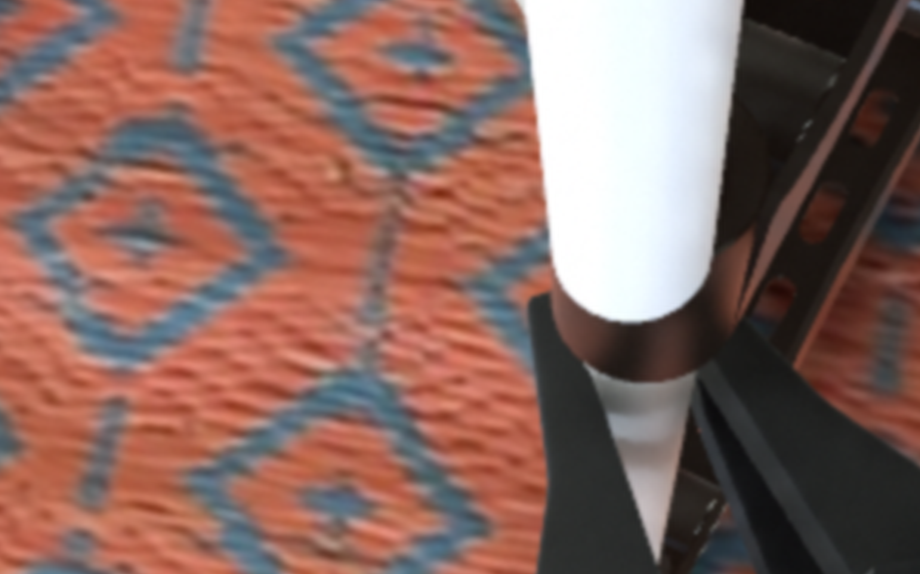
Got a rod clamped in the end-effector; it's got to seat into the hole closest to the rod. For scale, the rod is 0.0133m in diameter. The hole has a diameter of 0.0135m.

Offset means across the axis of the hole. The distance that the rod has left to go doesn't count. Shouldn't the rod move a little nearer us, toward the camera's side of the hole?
No

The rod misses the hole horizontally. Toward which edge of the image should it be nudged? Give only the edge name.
right

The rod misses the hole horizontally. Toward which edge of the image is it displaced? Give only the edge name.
left

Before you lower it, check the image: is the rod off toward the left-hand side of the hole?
Yes
